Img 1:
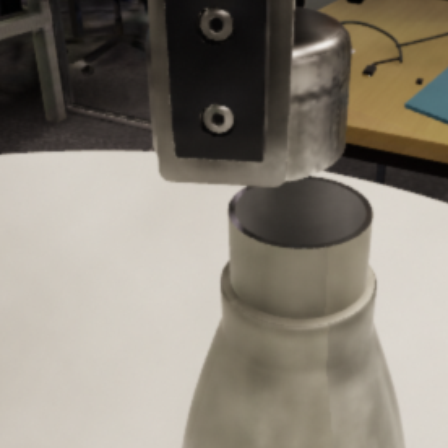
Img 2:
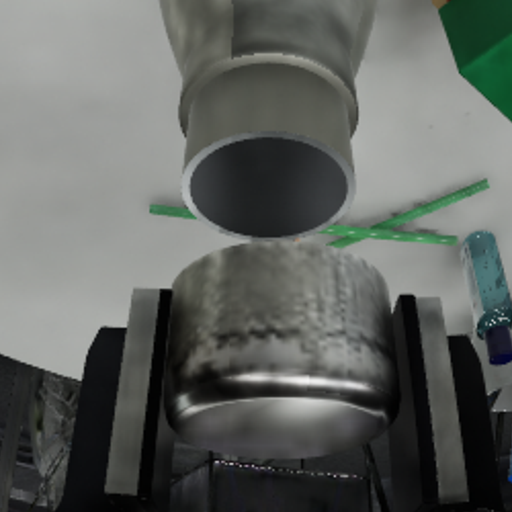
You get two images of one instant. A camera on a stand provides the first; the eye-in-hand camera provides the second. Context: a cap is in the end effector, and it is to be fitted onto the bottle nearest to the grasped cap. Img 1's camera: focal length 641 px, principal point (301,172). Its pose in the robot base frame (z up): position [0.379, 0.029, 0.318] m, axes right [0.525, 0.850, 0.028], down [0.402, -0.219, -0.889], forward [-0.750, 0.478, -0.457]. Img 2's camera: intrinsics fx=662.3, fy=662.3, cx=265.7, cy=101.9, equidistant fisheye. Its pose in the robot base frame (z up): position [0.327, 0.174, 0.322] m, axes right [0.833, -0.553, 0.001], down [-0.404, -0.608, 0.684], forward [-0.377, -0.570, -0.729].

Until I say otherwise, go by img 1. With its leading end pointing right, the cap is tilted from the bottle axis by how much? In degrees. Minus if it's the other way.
0
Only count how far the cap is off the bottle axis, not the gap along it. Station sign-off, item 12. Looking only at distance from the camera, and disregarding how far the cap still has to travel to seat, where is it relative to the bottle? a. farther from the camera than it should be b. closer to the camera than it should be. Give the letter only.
b
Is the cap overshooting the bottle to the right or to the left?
left
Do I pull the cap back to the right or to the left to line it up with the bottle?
right
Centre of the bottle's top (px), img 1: (300,208)
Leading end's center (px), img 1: (250,146)
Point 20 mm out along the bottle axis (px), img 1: (303,124)
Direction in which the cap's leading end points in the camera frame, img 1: [-0.04, 0.89, 0.45]
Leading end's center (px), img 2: (279,295)
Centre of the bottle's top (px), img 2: (268,192)
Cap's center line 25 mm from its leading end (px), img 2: (280,425)
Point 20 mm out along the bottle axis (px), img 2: (268,286)
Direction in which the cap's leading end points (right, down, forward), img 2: [0.00, -0.68, 0.73]
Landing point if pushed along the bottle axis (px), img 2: (278,227)
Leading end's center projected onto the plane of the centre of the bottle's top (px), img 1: (251,210)
